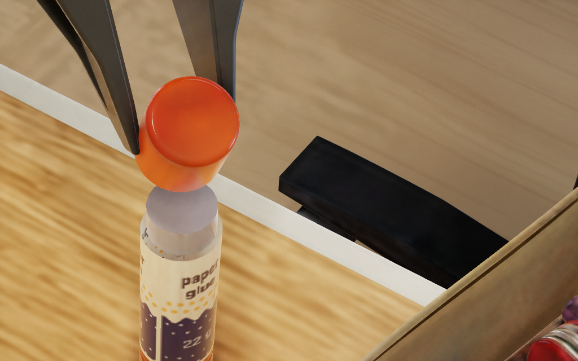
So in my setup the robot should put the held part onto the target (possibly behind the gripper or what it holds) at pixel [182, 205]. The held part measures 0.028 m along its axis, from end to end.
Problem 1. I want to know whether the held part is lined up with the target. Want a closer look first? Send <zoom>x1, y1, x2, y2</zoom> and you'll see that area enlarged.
<zoom>0, 0, 310, 310</zoom>
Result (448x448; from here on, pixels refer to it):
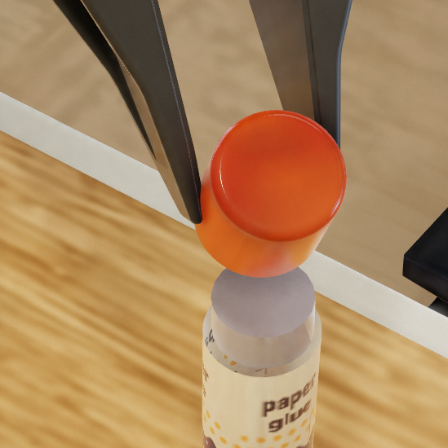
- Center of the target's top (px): (263, 296)
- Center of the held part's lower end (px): (259, 213)
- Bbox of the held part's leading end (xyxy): [192, 150, 324, 277]
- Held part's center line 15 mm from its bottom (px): (268, 192)
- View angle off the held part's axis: 18 degrees
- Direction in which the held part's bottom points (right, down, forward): [-0.19, 0.26, 0.95]
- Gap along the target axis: 24.8 mm
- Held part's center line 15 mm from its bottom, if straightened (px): (259, 165)
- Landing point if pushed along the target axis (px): (258, 289)
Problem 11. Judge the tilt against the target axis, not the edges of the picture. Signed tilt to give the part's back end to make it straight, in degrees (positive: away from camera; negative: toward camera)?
+23°
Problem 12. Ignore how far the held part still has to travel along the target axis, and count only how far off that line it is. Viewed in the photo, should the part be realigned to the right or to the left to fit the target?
Right
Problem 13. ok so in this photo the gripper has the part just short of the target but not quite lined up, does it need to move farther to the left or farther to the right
farther to the right
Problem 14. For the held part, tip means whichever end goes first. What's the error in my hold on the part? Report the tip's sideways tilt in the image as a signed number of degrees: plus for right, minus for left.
-7°
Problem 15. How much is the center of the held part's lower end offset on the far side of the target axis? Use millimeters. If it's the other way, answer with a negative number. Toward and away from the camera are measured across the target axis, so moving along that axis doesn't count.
1.9
